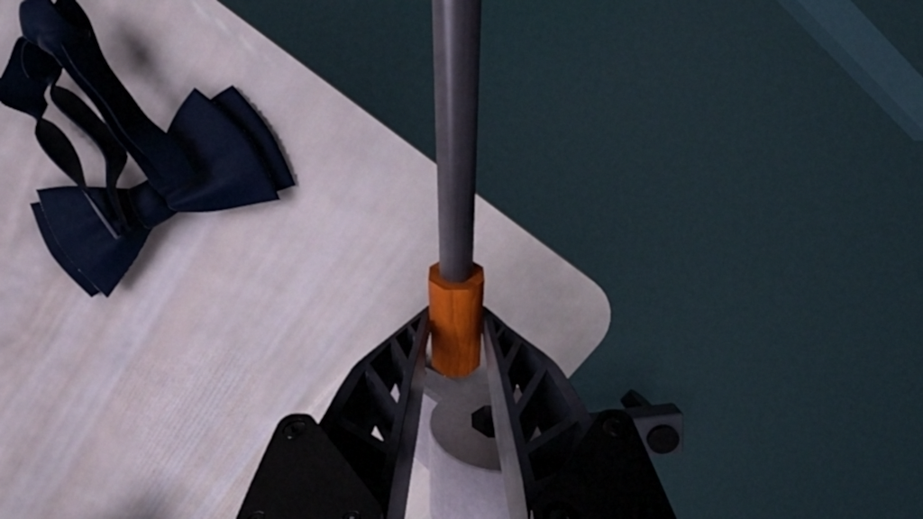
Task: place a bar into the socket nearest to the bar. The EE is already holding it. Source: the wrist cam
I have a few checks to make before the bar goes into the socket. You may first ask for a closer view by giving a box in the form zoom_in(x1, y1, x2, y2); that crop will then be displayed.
zoom_in(300, 189, 630, 519)
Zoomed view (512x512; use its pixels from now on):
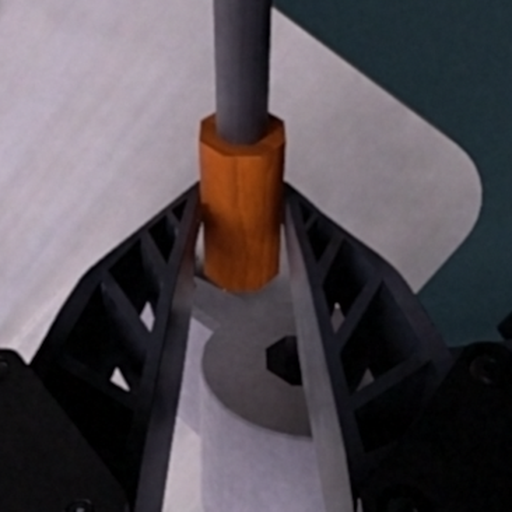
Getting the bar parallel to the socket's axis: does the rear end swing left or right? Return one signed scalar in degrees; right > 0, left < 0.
-1
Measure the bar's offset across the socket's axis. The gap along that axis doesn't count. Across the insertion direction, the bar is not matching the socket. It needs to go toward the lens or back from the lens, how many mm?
Back from the lens, 3 mm.
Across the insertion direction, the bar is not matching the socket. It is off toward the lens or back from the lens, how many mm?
Toward the lens, 3 mm.
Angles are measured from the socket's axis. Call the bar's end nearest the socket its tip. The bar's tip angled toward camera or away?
away
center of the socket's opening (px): x=305, y=359
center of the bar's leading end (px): x=242, y=262
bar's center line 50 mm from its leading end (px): x=242, y=82
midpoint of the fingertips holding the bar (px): x=242, y=189
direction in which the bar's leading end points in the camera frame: [-0.01, 0.82, 0.58]
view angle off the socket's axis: 54°
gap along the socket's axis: 27 mm
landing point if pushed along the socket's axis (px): x=240, y=363
